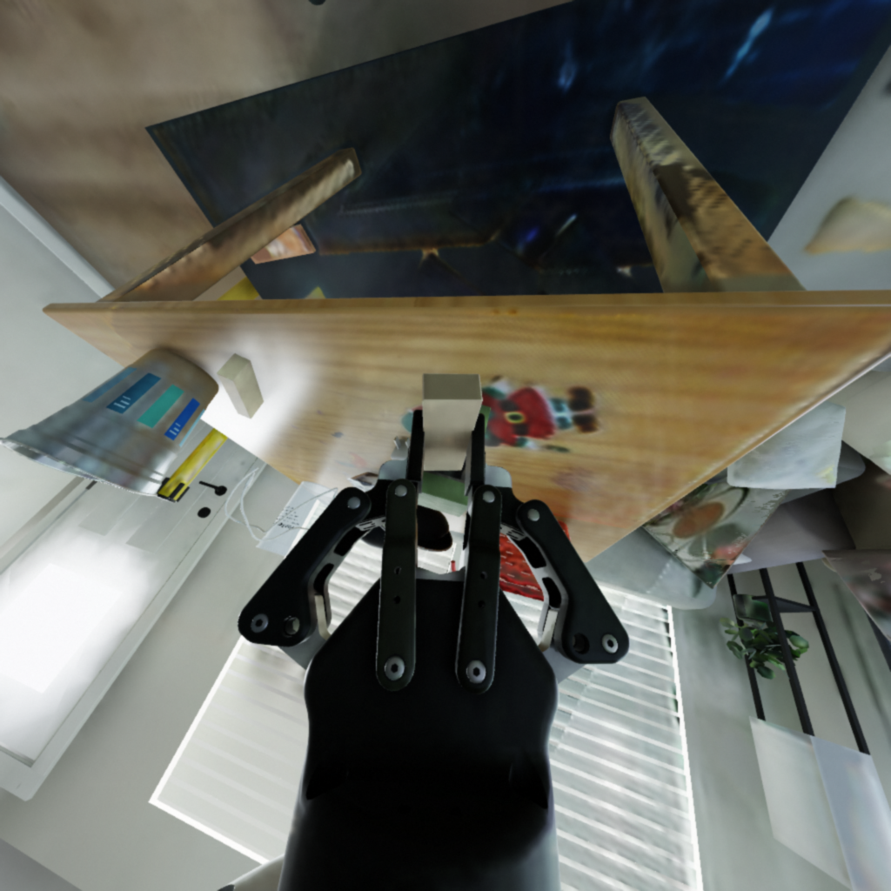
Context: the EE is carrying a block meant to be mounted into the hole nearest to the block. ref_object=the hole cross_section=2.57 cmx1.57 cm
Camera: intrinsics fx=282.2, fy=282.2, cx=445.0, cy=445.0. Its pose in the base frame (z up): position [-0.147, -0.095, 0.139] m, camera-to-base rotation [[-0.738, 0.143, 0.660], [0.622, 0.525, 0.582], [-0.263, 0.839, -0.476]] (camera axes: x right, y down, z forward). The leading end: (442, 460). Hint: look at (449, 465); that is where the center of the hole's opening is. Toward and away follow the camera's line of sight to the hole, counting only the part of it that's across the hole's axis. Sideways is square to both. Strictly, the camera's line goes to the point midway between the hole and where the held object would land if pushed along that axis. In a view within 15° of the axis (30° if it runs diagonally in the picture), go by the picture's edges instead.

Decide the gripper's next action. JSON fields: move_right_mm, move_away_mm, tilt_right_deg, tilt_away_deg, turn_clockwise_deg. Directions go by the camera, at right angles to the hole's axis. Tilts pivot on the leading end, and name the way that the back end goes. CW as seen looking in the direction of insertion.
{"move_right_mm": 5.2, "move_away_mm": 3.5, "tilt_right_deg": 6, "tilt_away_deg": 2, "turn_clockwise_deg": 17}
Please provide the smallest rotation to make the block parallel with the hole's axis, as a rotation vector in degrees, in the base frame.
[1, -1, -6]
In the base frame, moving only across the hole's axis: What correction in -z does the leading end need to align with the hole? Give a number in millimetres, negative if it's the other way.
2.9
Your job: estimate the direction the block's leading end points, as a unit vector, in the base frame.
[0.70, 0.72, -0.03]
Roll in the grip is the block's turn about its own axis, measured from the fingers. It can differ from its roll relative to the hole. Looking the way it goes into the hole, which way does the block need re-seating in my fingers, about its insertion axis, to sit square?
Clockwise
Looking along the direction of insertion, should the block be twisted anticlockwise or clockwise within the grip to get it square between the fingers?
clockwise
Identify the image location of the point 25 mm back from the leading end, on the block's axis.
(444, 442)
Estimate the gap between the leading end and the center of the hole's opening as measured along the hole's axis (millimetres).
9.5
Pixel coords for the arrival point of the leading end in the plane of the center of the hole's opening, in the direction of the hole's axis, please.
(440, 466)
